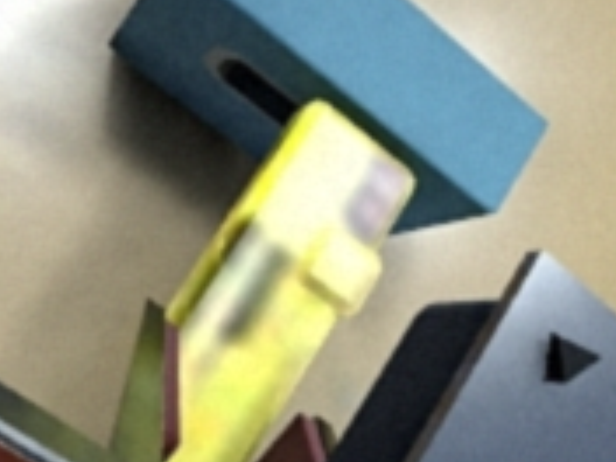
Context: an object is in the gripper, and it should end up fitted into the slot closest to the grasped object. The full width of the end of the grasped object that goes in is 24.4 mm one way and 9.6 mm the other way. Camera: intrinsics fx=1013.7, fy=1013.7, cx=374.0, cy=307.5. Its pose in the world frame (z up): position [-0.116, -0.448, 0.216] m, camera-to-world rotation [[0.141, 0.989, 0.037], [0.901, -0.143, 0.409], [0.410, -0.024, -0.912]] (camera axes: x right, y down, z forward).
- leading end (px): x=362, y=139
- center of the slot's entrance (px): x=282, y=110
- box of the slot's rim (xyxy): [217, 57, 345, 159]
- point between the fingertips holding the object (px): x=196, y=423
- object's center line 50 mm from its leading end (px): x=212, y=379
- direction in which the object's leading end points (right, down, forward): [0.49, -0.83, 0.25]
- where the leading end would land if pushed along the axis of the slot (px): x=369, y=129
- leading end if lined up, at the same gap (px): x=276, y=120
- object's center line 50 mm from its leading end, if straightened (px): x=209, y=377

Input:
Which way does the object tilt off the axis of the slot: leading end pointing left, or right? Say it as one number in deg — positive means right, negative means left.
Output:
-0.7

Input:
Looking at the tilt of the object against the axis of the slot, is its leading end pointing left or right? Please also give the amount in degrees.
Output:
left, 0.7 degrees

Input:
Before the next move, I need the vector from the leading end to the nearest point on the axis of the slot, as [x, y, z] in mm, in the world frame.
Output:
[-7.8, -8.6, -19.2]

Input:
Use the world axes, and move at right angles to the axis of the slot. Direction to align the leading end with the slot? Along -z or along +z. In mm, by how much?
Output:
-z, 19.2 mm

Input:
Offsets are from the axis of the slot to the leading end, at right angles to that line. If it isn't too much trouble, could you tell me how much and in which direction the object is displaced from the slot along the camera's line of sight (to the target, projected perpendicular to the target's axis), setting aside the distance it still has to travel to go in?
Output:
16.6 mm toward the camera

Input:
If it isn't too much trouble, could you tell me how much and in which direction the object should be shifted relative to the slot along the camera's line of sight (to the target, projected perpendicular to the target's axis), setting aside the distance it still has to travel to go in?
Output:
16.6 mm away from the camera

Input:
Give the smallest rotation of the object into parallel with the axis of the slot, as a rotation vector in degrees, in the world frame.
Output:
[0, 0, -1]

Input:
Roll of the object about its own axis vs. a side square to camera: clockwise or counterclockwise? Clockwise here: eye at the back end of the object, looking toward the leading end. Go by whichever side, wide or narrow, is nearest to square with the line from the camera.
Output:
clockwise

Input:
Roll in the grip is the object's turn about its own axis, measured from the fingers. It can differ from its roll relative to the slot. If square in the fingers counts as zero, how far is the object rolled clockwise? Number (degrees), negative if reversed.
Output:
1.1
